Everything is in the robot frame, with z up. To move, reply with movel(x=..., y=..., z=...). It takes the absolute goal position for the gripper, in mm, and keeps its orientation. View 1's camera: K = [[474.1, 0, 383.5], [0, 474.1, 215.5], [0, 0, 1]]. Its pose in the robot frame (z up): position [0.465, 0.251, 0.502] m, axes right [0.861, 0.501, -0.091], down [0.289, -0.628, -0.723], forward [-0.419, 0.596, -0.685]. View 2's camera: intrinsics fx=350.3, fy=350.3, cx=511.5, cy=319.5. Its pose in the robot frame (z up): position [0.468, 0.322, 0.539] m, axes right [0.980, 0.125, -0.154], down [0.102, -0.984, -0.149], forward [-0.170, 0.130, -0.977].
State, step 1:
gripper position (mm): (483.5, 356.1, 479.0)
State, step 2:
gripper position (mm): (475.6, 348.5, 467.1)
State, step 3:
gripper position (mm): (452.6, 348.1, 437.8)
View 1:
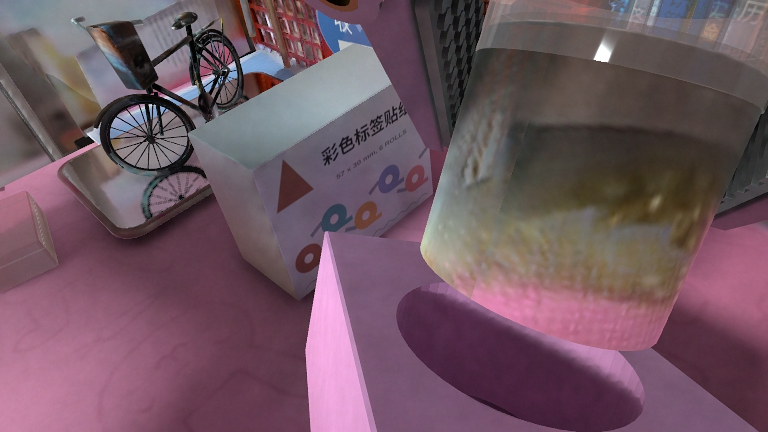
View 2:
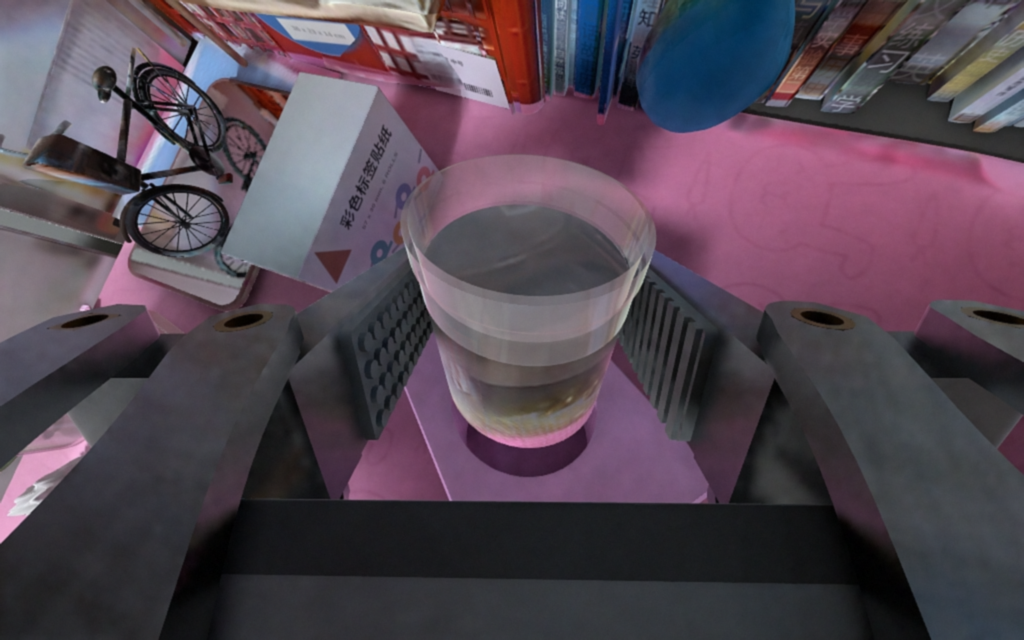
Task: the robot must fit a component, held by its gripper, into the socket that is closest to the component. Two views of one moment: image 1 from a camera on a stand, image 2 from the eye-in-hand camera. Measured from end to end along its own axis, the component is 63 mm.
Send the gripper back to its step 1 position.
movel(x=483.5, y=356.1, z=479.0)
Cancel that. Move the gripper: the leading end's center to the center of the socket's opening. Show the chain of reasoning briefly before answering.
Now at (452.6, 348.1, 437.8)
Move by (0.2, -9.2, -9.6)
x: 452.6 + 0.2 = 452.8
y: 348.1 - 9.2 = 338.9
z: 437.8 - 9.6 = 428.2
Answer: movel(x=452.8, y=338.9, z=428.2)
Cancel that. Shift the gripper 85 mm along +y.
movel(x=452.6, y=433.1, z=437.8)
